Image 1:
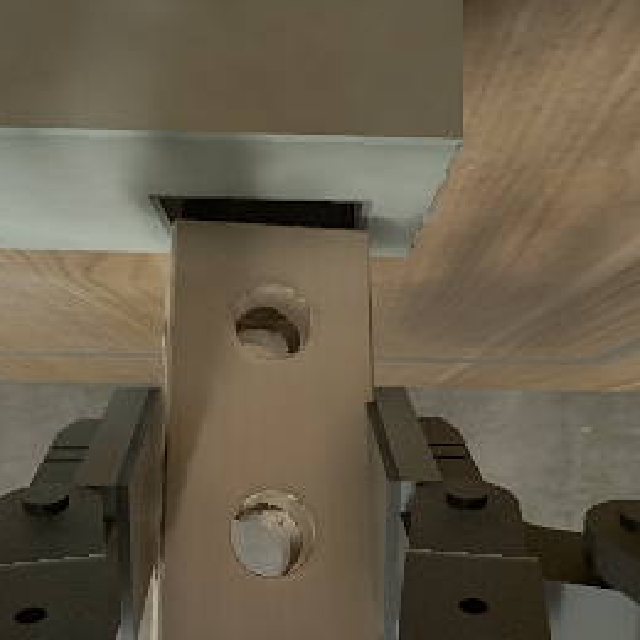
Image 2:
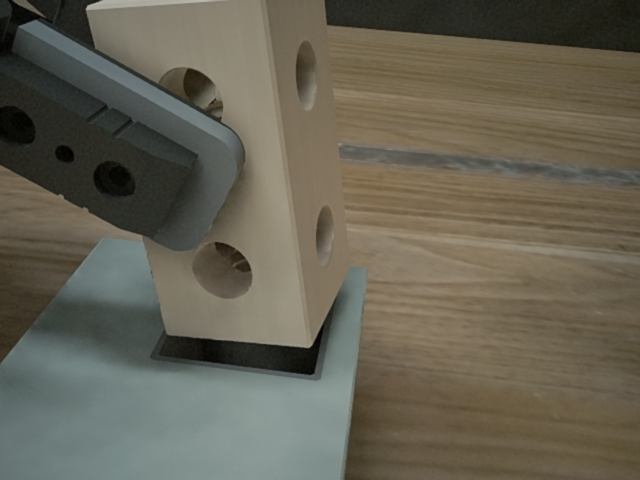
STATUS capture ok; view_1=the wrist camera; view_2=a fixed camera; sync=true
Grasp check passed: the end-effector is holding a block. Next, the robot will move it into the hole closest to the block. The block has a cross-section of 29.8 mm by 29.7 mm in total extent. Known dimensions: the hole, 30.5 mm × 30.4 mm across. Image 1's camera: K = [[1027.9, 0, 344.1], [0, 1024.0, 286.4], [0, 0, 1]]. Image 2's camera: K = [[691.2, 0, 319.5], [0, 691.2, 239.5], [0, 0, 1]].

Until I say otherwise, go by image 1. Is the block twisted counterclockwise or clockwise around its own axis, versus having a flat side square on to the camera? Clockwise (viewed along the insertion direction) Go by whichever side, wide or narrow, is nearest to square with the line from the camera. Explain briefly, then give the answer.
Across its leading end, its midline runs from x=169, y=254 to x=350, y=264
Square to the camera, that would run from x=169, y=258 to x=351, y=260
So it's rolled about 7° clockwise
Answer: clockwise
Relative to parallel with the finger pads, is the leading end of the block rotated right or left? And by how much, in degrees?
0 degrees
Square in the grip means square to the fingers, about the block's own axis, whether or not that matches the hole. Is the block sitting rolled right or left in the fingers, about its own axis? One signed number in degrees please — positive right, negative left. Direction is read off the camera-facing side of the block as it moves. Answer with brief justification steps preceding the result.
Across its leading end, its midline runs from x=169, y=254 to x=350, y=264
Square in the fingers, that would run from x=169, y=259 to x=352, y=260
So it's rolled about 7° right
Answer: 7
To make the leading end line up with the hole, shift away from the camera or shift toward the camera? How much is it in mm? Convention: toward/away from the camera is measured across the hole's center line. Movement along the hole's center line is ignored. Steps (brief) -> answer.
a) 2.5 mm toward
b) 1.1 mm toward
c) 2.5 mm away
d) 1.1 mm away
Image 1: leading end at x=261, y=259, hole at x=264, y=224
Image 2: leading end at x=263, y=300, hole at x=251, y=318
Let g be the gap along the axis, d the offset away from image 1's camera, and s the offset to the right in image 1
s ≈ -0.3 mm
In image 1 it looks 5.7 mm out along the axis: 0.97 g + 0.24 d = 5.7
In image 2 it looks 2.4 mm across the axis (right is positive): 0.97 d + 0.24 s = 2.4
Solving: g = 5.2 mm, d = 2.5 mm
Answer: a
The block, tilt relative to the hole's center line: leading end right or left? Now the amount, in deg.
left, 1 degree
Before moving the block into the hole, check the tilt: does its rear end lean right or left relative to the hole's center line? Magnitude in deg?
right, 1 degree
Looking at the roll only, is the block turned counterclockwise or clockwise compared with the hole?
clockwise
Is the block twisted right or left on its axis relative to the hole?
right
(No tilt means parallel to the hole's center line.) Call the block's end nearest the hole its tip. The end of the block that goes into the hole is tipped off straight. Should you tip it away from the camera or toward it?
toward
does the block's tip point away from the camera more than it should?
yes
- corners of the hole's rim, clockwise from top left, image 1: x=156, y=197, x=363, y=202, x=353, y=247, x=181, y=243
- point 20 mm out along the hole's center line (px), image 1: x=260, y=346
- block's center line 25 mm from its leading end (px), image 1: x=260, y=408
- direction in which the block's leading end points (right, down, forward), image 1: [-0.02, -0.94, 0.35]
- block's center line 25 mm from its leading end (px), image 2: x=244, y=188
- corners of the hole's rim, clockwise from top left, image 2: x=200, y=271, x=331, y=287, x=314, y=375, x=157, y=355
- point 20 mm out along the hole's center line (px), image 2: x=252, y=235
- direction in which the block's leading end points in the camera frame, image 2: [0.10, 0.89, 0.45]
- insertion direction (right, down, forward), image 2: [-0.06, 0.86, 0.50]
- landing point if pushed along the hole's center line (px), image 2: x=263, y=321
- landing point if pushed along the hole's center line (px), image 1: x=262, y=228
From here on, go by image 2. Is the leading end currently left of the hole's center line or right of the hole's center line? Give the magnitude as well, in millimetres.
right, 2.4 mm
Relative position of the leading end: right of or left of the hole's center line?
right
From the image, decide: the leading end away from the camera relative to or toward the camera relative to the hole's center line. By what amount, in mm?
toward, 0.9 mm
